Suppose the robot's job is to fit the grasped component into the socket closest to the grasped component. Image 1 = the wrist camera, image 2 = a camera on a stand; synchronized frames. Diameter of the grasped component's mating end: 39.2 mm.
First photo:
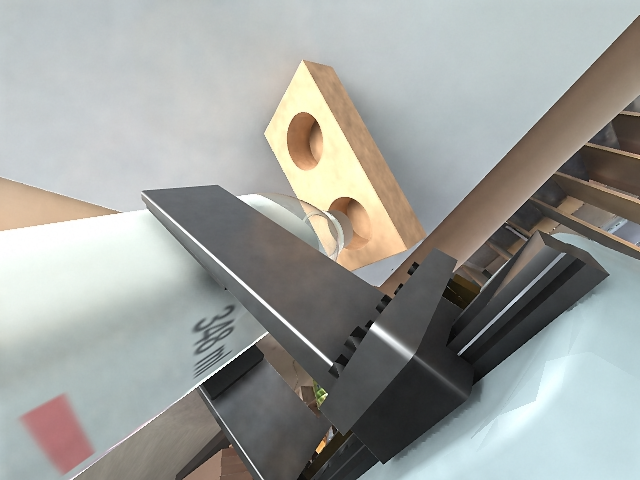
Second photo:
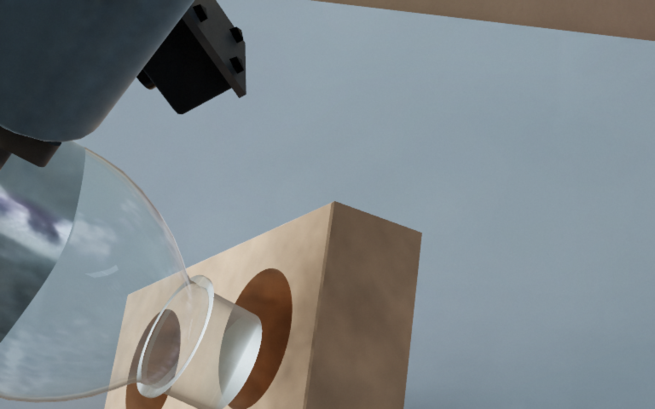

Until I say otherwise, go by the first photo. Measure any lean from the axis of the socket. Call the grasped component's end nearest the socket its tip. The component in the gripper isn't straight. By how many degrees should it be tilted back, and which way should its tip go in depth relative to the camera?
10°, tip toward the camera
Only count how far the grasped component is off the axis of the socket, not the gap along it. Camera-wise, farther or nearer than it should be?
Farther
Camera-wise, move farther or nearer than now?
Nearer
